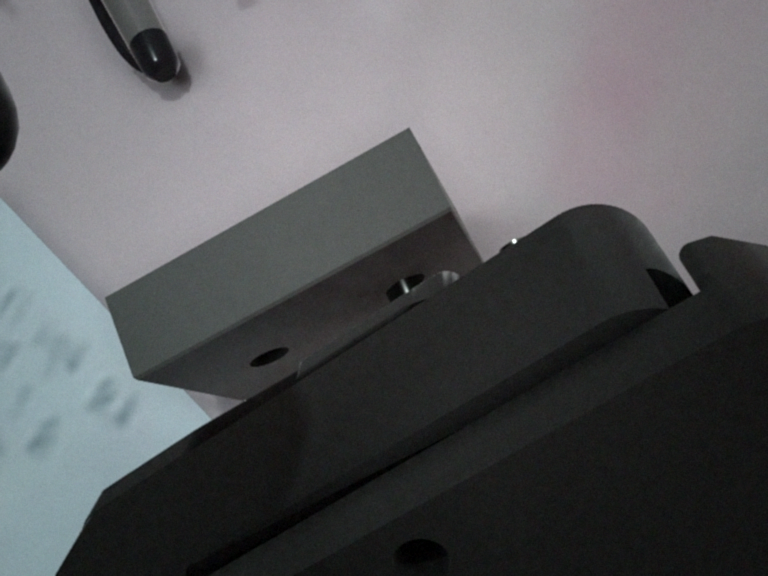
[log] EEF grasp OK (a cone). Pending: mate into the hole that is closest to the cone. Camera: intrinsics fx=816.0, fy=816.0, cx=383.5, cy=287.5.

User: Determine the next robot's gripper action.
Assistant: Swing the cone's rear end 6.4° away from the camera, pivoting on its leading end. Move the cone 1.5 mm away from the camera. Then guide it straight in.
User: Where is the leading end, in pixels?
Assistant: (403, 285)
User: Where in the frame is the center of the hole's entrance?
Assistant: (405, 285)
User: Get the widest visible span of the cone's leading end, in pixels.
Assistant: 39 px
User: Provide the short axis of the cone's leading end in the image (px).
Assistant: 16 px
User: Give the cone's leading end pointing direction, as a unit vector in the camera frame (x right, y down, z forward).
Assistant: [-0.40, -0.82, 0.41]
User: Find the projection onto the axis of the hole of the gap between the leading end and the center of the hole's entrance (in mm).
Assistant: 0.5 mm
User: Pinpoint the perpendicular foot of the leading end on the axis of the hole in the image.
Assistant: (406, 287)
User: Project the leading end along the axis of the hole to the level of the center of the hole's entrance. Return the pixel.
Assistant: (402, 283)
